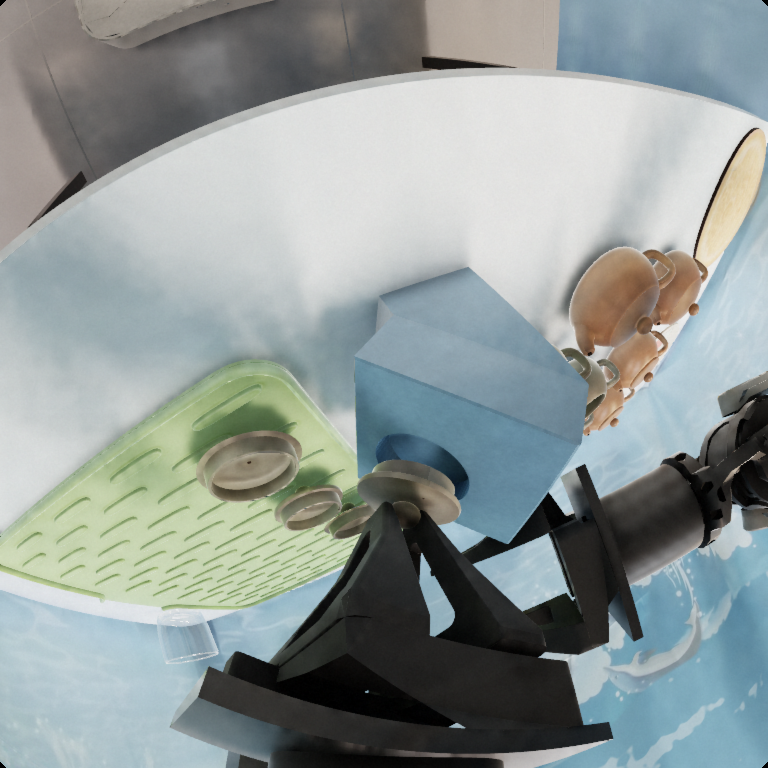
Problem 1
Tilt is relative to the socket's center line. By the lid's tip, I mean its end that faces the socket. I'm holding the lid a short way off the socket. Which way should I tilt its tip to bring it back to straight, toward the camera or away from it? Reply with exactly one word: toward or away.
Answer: away
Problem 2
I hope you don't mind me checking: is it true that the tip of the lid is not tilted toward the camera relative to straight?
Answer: No
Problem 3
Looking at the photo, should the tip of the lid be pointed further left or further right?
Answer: It should be pointed further right.
